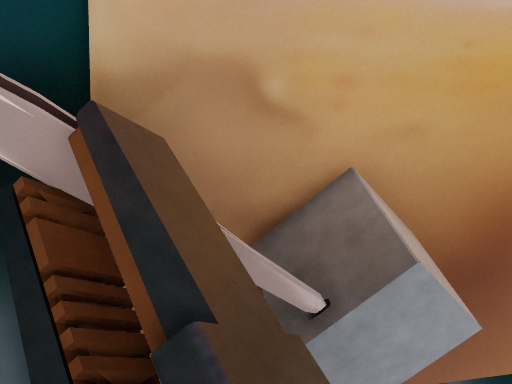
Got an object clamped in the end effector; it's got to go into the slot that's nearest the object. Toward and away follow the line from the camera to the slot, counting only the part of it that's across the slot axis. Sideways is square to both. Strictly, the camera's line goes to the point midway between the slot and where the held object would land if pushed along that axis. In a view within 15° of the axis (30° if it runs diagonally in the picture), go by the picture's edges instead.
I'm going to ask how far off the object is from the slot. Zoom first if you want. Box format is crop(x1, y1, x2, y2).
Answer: crop(250, 220, 390, 360)
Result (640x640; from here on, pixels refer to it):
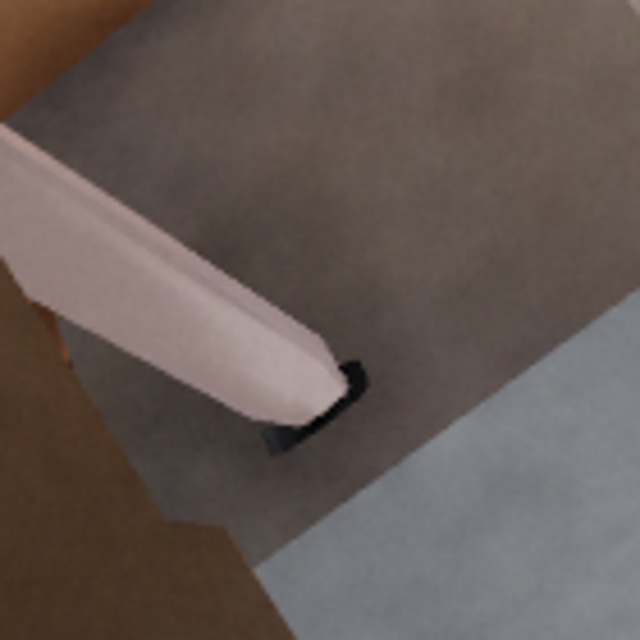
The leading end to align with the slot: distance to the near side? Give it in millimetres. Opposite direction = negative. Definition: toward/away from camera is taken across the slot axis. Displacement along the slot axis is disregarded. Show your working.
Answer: Leading end at (317, 397), slot at (314, 407)
Gap along the axis ≈ 3.7 mm
Pushed straight in, it lands at (354, 426)
Its miss has a component of 43.3 px to the near side
Scale that way ≈ 14.22 px/mm
Offset = 43.3 / 14.22 = 3.0 mm
Answer: -3.0
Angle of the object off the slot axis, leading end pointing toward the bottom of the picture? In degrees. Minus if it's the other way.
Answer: -4
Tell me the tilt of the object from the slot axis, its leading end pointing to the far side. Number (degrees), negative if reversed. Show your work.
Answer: If it were straight, the object would be seen about 42° from end-on
It's seen about 38° from end-on
Its back end leans 42 - 38 = 4° to the near side, so its leading end points to the far side
Answer: +4
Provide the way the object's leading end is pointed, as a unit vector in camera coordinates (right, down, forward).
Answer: [0.61, 0.46, 0.65]
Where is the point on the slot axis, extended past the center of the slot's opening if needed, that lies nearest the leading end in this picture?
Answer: (277, 378)
